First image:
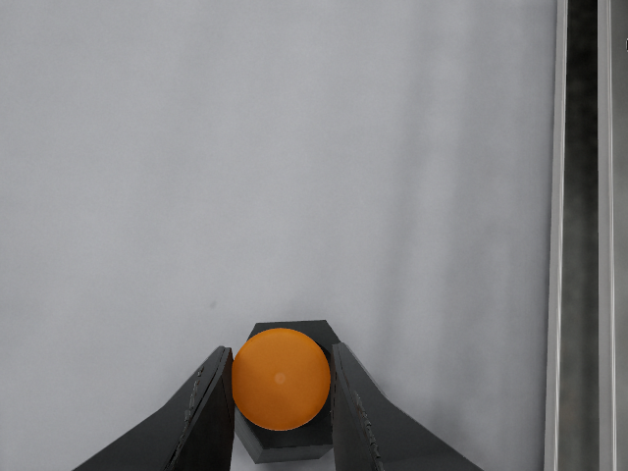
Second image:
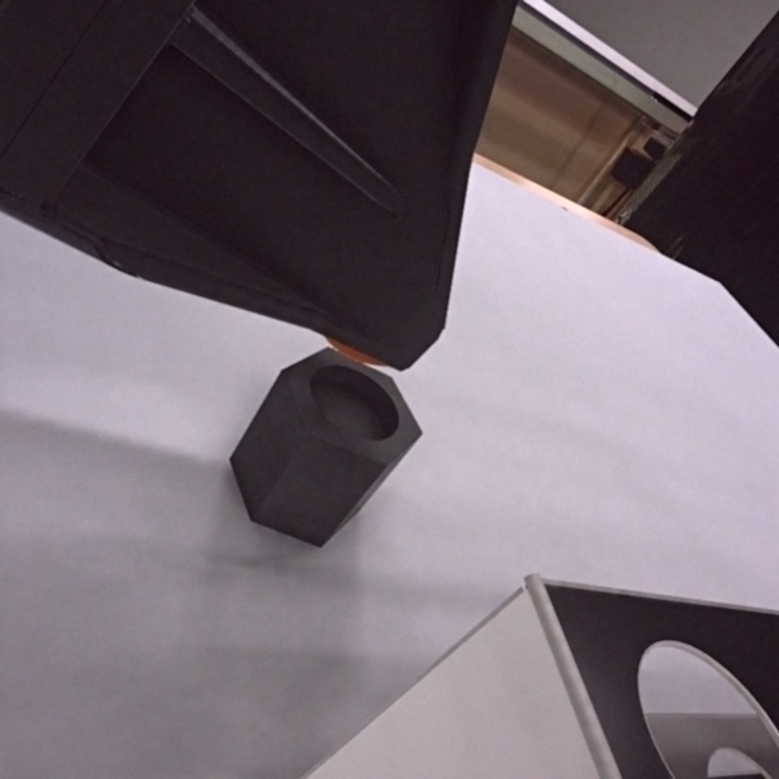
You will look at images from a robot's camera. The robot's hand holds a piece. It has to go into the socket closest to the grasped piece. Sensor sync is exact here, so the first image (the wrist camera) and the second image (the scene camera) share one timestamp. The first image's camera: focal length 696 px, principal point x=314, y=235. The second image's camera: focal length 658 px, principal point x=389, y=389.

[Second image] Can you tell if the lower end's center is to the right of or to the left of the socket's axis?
Left

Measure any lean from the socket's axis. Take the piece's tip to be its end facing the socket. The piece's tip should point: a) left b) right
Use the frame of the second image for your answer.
a

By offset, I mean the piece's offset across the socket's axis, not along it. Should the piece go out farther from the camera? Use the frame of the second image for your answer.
No

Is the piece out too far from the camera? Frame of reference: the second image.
Yes

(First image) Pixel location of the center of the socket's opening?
x=296, y=381

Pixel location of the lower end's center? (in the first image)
x=282, y=380

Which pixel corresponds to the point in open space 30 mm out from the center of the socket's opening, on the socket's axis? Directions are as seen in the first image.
x=312, y=348

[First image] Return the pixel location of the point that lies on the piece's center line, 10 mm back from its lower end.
x=279, y=378

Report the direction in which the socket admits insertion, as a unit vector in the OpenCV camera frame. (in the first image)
[-0.14, 0.41, 0.90]

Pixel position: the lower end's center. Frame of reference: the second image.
x=369, y=336

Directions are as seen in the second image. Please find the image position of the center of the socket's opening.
x=355, y=401

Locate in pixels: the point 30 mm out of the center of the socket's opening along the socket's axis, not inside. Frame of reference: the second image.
x=427, y=299

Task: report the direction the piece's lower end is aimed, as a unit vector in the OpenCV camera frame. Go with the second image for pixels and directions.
[-0.29, 0.78, 0.56]

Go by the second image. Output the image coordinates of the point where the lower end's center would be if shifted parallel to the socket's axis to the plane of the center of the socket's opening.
x=337, y=384

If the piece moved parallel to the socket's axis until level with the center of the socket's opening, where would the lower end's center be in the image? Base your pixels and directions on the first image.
x=276, y=393

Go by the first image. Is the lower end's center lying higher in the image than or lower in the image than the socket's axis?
Lower
